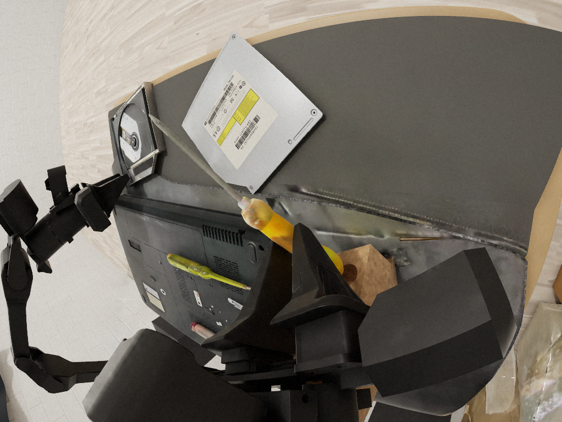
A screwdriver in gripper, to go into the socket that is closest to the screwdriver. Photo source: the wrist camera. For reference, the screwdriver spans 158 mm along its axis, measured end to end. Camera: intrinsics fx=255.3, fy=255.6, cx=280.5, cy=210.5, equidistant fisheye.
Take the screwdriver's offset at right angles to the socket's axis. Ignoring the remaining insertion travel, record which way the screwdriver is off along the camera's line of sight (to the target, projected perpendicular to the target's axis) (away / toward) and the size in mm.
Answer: Away, 6.8 mm
